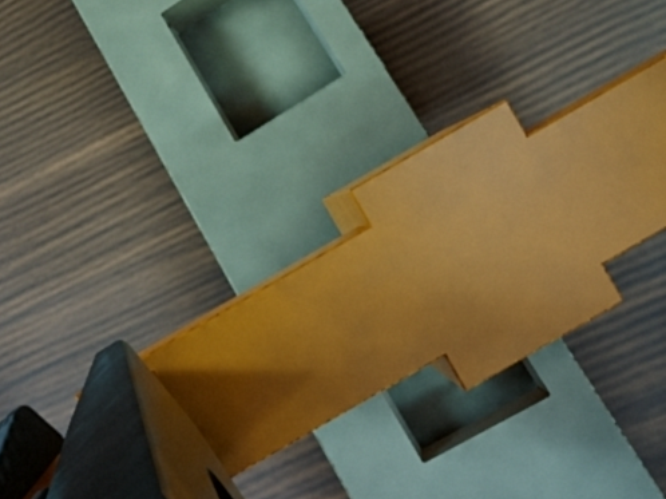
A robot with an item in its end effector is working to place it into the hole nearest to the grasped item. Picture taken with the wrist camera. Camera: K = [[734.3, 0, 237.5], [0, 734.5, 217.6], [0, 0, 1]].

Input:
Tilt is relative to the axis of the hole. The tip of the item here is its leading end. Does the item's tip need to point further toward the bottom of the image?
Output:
Yes
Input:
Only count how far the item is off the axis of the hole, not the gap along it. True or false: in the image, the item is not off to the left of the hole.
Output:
False
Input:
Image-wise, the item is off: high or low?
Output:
High
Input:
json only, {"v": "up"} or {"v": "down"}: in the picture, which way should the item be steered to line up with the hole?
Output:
{"v": "down"}
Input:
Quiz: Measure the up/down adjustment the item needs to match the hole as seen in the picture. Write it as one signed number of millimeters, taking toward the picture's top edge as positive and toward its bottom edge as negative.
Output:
-17.8 mm
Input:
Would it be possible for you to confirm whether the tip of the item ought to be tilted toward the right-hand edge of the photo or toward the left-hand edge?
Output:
It ought to be tilted toward the right-hand edge.
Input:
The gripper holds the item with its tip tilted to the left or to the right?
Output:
The tip is tilted to the left.
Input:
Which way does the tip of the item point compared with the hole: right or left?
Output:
Left
